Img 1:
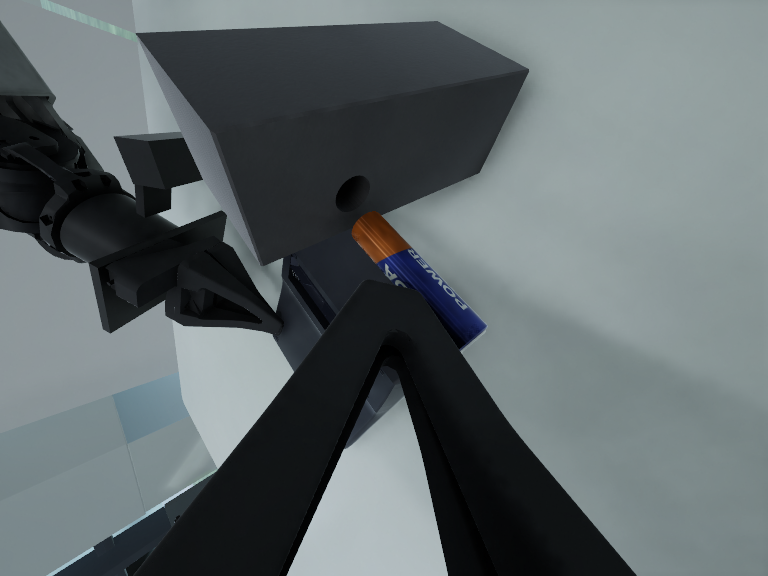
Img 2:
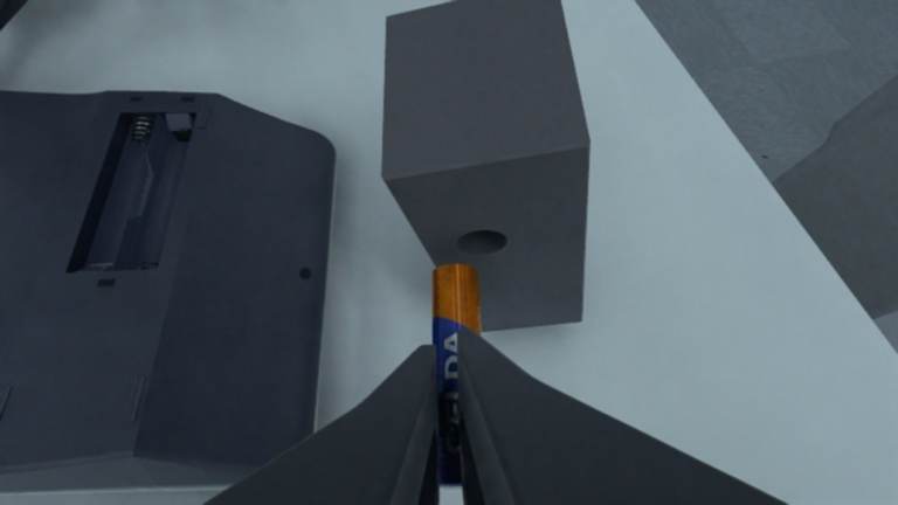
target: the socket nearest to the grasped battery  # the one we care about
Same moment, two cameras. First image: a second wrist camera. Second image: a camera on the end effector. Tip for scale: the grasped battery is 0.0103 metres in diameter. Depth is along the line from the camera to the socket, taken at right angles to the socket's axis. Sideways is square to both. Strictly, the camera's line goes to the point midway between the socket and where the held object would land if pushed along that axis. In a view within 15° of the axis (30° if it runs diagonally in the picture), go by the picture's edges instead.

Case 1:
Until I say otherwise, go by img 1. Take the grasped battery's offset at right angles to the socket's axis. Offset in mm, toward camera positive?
-6 mm

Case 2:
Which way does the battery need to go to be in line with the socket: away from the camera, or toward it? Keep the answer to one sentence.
It needs to go toward the camera.

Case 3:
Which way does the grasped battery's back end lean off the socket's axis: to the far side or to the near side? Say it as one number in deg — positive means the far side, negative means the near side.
0

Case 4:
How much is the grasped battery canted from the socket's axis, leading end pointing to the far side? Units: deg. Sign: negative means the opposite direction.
0

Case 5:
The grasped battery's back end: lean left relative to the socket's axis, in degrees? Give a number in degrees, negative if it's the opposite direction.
1

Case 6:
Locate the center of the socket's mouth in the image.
(353, 194)

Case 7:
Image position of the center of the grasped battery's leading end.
(363, 222)

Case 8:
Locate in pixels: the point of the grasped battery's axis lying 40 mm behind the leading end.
(460, 327)

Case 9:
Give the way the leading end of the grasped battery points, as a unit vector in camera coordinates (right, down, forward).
[-0.61, -0.71, 0.35]

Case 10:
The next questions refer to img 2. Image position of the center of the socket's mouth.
(481, 242)

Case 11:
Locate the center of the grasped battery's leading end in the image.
(454, 268)

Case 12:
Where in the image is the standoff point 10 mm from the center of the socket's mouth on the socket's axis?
(484, 283)

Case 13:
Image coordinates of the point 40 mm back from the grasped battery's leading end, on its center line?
(461, 462)

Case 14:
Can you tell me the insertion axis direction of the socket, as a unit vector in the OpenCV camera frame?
[-0.04, -0.89, 0.45]

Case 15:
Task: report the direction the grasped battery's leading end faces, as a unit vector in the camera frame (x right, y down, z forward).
[-0.02, -0.89, 0.45]

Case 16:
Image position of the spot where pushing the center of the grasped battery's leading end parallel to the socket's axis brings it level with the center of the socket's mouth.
(453, 247)

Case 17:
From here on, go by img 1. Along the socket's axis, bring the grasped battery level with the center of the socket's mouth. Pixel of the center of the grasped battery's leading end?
(353, 212)
